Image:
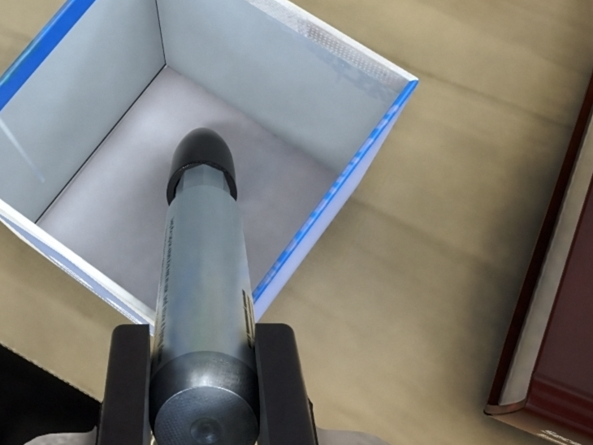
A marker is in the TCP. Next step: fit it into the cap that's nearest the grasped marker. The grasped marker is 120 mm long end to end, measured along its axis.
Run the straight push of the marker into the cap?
No. Shift the marker 2.7 mm to the far side. Then push it straight in.
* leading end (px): (203, 189)
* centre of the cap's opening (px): (201, 195)
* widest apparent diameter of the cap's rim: 57 px
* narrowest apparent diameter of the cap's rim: 53 px
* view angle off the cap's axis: 21.6°
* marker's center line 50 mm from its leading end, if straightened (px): (201, 261)
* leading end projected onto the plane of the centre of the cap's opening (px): (203, 187)
